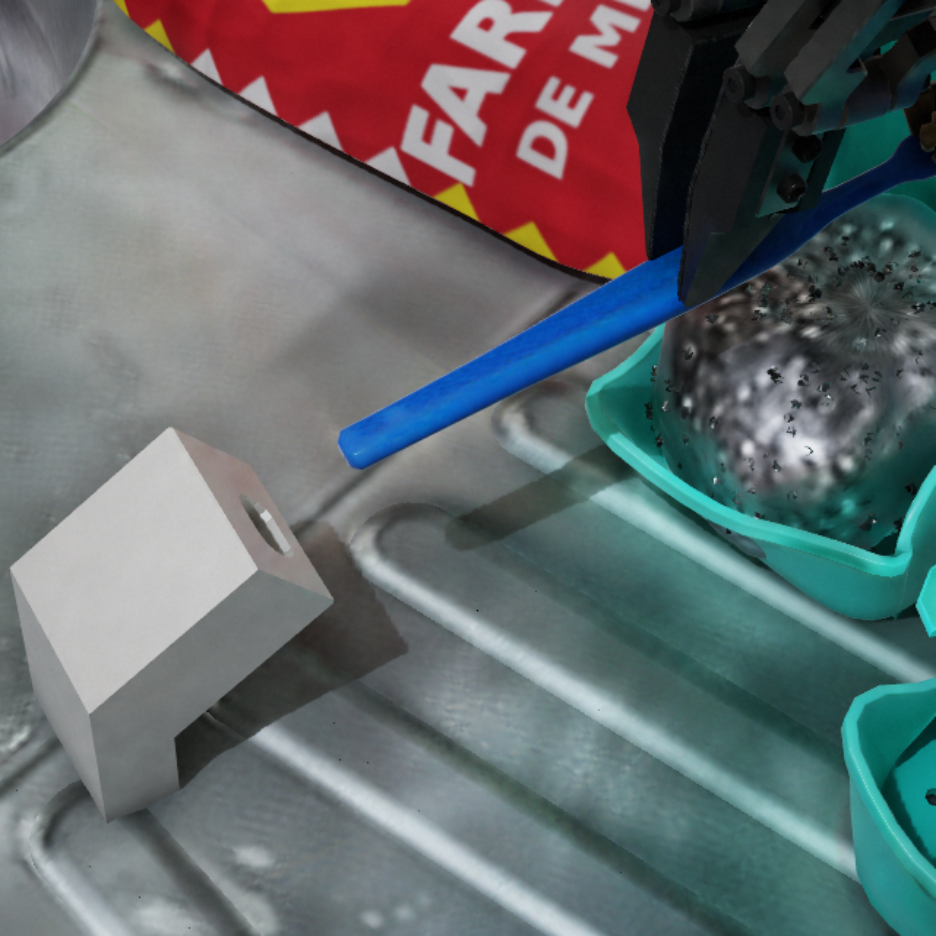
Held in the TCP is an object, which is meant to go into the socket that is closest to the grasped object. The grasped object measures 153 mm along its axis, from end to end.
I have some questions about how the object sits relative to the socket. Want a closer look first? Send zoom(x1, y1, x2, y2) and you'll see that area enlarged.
zoom(190, 270, 500, 580)
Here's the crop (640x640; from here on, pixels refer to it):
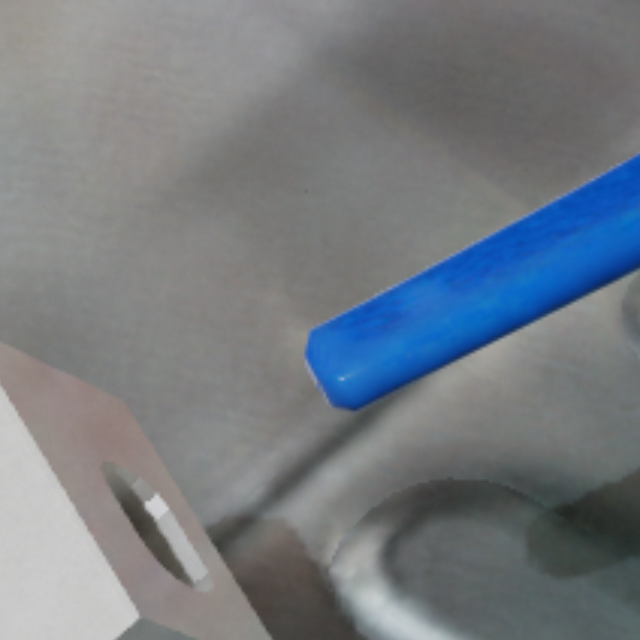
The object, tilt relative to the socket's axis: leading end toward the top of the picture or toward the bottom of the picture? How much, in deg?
13° up
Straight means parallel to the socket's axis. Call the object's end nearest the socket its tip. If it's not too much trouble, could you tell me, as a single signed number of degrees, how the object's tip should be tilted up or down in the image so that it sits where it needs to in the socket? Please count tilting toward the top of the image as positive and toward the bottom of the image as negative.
-13°
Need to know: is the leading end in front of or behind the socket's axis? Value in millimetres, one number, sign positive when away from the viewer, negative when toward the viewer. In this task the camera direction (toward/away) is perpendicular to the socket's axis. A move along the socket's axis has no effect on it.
-0.4
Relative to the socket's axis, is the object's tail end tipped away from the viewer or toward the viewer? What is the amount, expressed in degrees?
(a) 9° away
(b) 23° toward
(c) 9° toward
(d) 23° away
d
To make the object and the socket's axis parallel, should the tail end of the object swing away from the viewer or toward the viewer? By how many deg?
23° toward
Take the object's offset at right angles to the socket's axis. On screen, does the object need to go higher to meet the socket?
No
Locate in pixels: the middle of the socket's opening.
(156, 526)
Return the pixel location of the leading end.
(317, 379)
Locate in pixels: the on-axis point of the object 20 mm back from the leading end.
(505, 280)
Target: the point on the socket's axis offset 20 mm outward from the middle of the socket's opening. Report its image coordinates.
(315, 390)
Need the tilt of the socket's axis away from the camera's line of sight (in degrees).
74
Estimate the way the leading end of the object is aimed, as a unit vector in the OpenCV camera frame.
[-0.86, 0.46, -0.20]
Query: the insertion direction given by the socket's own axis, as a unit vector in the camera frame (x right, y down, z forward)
[-0.75, 0.63, 0.20]
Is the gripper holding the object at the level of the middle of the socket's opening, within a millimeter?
no
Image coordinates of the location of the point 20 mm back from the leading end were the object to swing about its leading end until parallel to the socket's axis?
(479, 240)
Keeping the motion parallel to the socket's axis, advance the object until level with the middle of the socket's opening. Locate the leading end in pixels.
(151, 522)
